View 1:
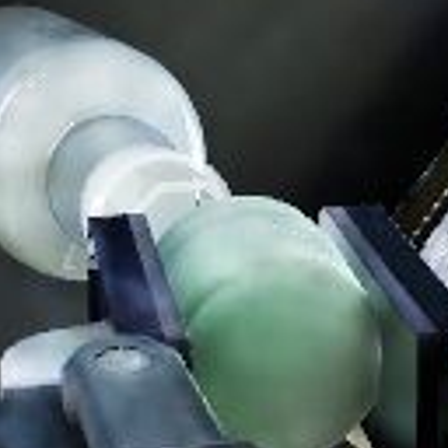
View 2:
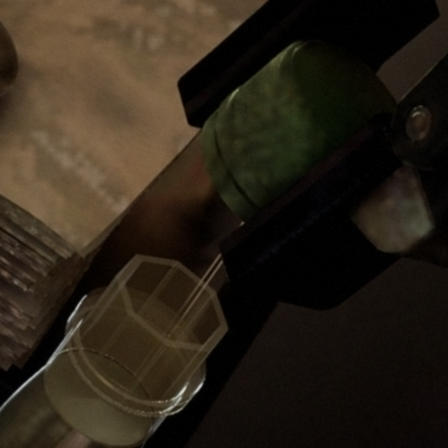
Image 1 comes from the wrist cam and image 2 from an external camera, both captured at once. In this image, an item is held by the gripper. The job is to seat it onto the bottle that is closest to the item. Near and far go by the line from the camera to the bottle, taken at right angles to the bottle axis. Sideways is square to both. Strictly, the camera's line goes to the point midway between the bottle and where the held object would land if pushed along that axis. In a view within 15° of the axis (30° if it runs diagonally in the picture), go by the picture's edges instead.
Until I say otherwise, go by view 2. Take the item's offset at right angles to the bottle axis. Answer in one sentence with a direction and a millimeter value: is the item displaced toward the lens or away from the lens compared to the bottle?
It is displaced 4.1 mm toward the lens.

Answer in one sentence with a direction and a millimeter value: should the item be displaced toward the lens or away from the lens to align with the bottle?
It should be displaced 4.1 mm away from the lens.

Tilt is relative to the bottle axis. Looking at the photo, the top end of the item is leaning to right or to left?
right
